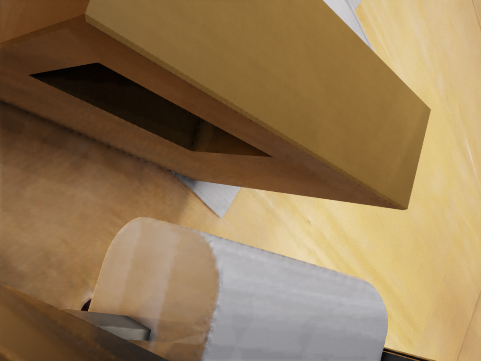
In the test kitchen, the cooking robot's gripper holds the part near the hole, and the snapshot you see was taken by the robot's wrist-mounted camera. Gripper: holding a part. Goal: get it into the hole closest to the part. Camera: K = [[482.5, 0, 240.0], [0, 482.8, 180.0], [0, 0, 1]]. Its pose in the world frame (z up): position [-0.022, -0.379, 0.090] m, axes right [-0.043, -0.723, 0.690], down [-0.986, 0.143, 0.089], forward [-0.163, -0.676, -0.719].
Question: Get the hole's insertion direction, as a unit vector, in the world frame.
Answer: [0.90, -0.44, 0.00]

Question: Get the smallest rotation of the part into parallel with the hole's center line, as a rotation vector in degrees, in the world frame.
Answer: [0, 0, -1]

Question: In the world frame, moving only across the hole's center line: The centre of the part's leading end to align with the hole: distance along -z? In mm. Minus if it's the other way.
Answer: +27.9

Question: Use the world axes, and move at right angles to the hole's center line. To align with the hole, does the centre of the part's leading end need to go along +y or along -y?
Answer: +y

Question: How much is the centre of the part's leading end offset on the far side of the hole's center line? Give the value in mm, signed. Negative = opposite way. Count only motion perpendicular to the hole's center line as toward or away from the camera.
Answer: -14.9

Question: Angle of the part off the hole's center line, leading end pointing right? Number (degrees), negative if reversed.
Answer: -1

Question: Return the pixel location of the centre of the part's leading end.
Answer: (265, 250)

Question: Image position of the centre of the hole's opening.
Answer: (156, 118)

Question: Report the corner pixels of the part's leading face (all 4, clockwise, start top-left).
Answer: (130, 212), (214, 234), (379, 282), (295, 259)

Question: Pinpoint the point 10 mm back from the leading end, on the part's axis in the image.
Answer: (249, 309)

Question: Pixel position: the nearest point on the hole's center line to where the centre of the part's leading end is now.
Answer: (125, 211)

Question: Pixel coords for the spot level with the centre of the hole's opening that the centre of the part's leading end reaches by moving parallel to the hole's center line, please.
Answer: (296, 141)
